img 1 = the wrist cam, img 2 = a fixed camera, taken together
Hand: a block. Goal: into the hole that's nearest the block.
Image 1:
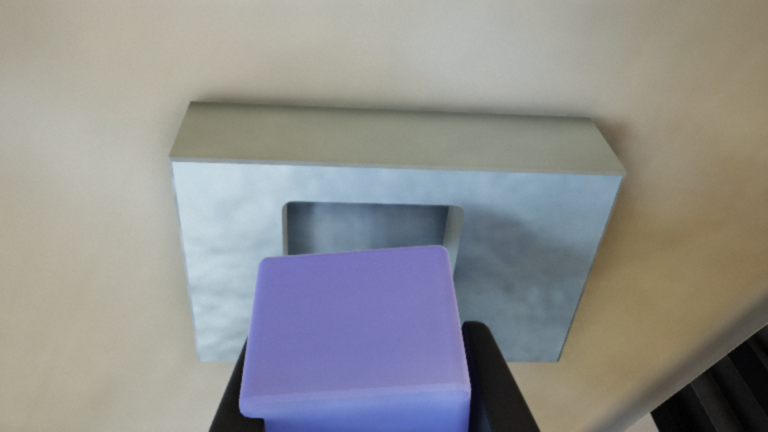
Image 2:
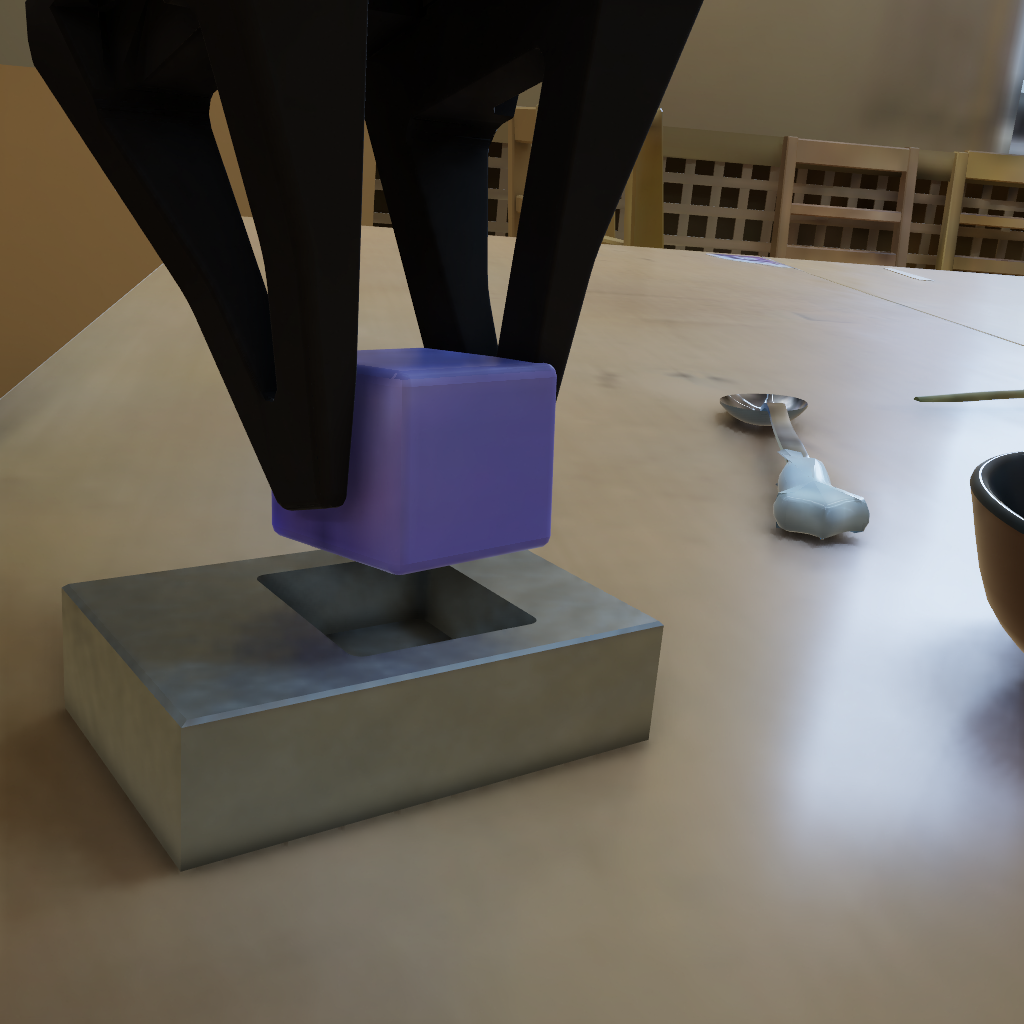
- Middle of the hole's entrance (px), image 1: x=369, y=276
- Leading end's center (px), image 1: x=360, y=309
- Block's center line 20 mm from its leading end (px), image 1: x=362, y=420
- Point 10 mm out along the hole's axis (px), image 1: x=371, y=317
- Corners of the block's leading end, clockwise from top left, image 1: x=257, y=252, x=447, y=239, x=445, y=356, x=288, y=367
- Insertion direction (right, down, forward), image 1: [-0.06, -0.60, 0.80]
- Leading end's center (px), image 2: x=410, y=541
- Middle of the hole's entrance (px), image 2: x=394, y=598
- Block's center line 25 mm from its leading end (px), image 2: x=412, y=366
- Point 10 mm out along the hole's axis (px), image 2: x=398, y=533
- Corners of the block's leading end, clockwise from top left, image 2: x=267, y=535, x=421, y=511, x=554, y=547, x=396, y=579
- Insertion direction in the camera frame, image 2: [-0.09, 0.95, 0.30]
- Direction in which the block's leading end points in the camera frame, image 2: [-0.03, 0.98, 0.21]
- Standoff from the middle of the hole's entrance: 8.7 mm
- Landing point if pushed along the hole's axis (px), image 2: x=406, y=597
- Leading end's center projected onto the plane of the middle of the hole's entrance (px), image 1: x=358, y=274
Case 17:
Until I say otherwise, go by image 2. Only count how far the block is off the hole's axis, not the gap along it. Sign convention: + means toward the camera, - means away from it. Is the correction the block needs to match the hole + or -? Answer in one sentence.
The correction is +.
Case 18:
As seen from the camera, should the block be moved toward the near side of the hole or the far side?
near
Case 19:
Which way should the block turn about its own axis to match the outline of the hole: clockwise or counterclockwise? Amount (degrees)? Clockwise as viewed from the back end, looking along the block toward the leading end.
Clockwise, 7.8 degrees
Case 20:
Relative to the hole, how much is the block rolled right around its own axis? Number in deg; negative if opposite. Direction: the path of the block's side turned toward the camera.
7.8
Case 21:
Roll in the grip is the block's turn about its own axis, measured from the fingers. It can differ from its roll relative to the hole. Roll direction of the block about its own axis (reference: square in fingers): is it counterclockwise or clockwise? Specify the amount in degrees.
Counterclockwise, 7.5 degrees
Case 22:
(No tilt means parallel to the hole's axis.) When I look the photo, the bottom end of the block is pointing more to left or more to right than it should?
right
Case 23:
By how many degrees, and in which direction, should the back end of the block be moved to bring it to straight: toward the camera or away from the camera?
5.4°, toward the camera
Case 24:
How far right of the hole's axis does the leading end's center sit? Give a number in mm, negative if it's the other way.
1.8
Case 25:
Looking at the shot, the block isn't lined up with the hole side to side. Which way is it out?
Right
